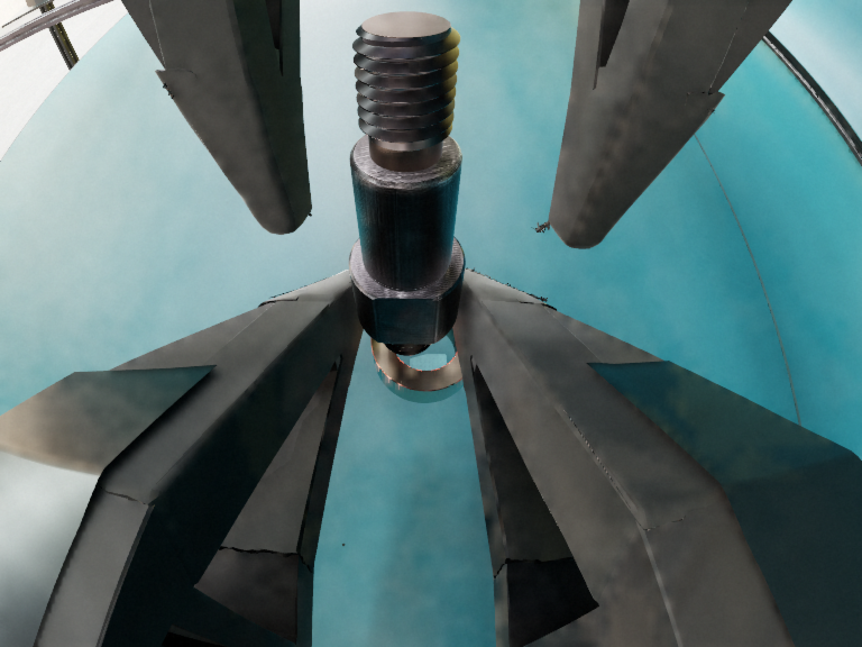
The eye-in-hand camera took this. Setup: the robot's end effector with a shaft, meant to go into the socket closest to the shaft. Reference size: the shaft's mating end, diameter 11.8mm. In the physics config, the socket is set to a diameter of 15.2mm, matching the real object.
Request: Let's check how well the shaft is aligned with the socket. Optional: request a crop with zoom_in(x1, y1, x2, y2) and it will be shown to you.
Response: zoom_in(320, 200, 530, 410)
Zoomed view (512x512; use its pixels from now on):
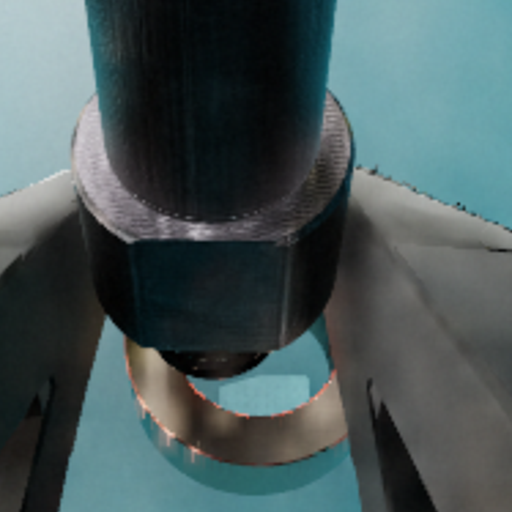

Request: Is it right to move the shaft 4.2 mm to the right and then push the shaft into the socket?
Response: Not yet. Swing the shaft's tail end 6° toward the viewer, pivoting on its leading end. Then make that move, and push it straight in.
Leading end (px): [213, 329]
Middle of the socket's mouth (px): [258, 337]
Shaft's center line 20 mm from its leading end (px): [210, 195]
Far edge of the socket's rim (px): [260, 263]
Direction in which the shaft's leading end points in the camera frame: [-0.04, 0.52, 0.85]
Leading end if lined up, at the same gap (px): [259, 328]
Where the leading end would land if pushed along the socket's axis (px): [213, 337]
